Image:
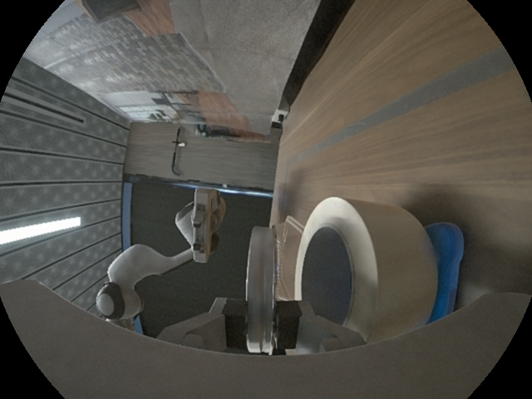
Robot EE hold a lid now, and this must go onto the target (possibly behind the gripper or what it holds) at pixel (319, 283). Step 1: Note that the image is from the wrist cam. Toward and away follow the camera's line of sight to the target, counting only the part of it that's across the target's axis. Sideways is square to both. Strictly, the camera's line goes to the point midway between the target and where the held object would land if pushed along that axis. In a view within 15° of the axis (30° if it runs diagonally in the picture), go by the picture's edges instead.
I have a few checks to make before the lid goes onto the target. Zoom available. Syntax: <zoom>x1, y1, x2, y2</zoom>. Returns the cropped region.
<zoom>180, 99, 480, 399</zoom>
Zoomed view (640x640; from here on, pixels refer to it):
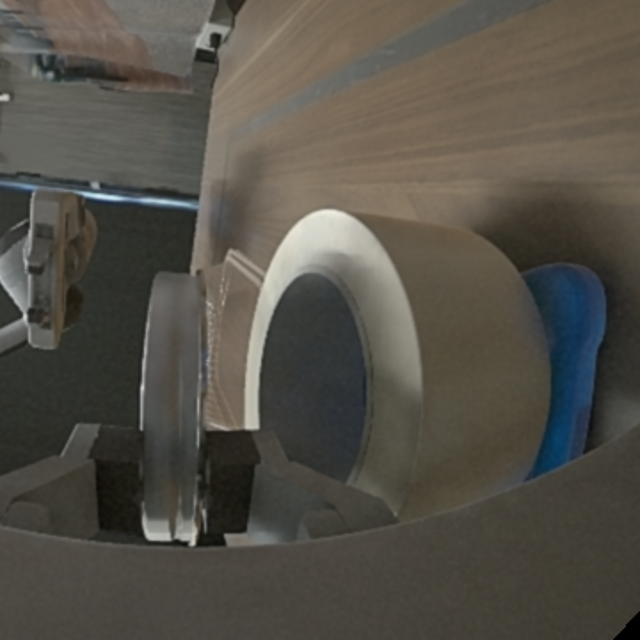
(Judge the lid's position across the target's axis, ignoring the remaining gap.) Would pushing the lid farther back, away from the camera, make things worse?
Yes
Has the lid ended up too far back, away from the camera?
Yes
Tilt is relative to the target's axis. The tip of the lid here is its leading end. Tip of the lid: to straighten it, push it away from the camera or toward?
Away
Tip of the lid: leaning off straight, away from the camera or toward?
Toward
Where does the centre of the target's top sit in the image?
(298, 393)
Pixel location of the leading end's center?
(197, 407)
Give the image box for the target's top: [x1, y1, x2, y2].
[243, 207, 417, 577]
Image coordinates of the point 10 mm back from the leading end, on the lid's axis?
(164, 406)
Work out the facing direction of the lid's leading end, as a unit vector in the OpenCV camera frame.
[1.00, 0.04, 0.01]
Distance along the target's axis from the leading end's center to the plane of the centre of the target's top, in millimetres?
30.7 mm
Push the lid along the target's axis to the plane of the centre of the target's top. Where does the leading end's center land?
(290, 407)
